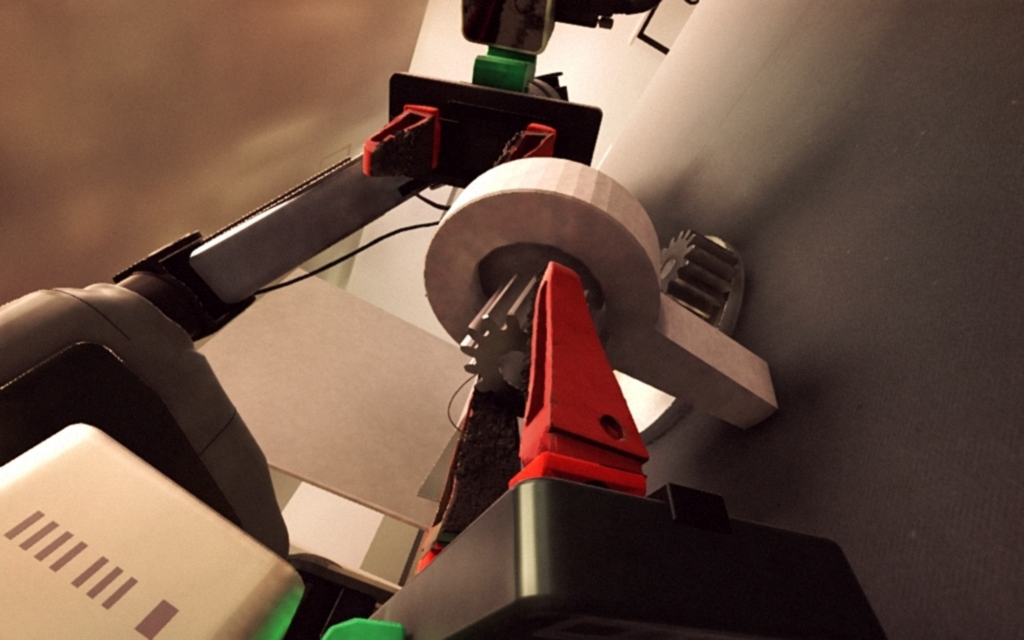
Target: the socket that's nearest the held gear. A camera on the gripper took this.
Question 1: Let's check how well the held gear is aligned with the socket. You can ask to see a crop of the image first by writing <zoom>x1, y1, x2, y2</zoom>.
<zoom>410, 160, 690, 440</zoom>
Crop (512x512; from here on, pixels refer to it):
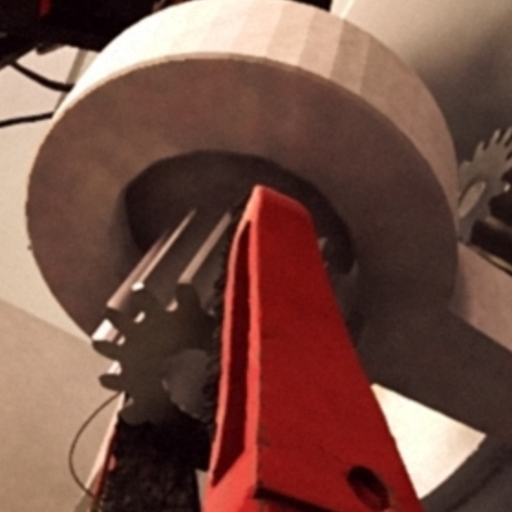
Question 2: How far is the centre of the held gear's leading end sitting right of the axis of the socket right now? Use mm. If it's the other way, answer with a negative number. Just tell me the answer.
+6.9
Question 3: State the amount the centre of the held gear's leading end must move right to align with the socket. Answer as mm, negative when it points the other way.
-6.9
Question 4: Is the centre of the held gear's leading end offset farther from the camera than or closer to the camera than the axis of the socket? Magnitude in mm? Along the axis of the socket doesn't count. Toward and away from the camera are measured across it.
farther, 4.4 mm
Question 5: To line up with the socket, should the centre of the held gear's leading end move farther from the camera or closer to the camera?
closer
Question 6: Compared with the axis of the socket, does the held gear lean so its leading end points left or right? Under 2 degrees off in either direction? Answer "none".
right
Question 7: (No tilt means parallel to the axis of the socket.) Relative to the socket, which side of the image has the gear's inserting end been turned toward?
Right
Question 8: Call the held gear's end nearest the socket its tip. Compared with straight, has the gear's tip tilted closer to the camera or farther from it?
Farther from the camera.
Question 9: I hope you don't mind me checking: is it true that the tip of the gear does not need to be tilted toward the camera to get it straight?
No
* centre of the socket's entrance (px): [228, 260]
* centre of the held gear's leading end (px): [254, 300]
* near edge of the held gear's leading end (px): [285, 210]
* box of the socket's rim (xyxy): [106, 148, 357, 351]
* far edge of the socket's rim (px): [204, 345]
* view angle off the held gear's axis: 40 degrees
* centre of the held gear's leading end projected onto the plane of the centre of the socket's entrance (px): [258, 288]
